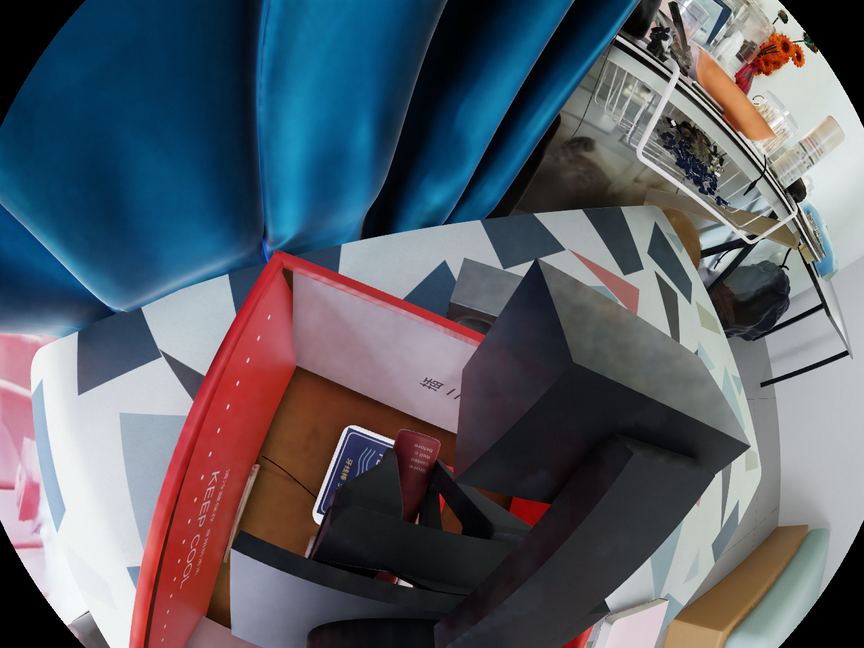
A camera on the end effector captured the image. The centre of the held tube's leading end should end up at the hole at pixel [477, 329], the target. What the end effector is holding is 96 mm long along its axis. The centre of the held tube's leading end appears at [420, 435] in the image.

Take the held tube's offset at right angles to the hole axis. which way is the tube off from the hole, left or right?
left
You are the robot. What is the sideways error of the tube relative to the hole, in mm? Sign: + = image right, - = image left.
-13.6 mm
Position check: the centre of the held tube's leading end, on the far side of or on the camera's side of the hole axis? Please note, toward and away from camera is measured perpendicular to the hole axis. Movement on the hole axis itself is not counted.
Camera's side
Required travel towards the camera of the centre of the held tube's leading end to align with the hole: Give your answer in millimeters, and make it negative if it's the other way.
-19.6
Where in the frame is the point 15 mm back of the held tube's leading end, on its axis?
[411, 462]
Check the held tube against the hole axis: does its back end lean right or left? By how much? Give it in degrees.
0 deg
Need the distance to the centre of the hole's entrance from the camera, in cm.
20.9 cm
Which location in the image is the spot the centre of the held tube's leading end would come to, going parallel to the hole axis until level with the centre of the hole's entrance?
[460, 309]
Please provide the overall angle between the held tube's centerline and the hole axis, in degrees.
1
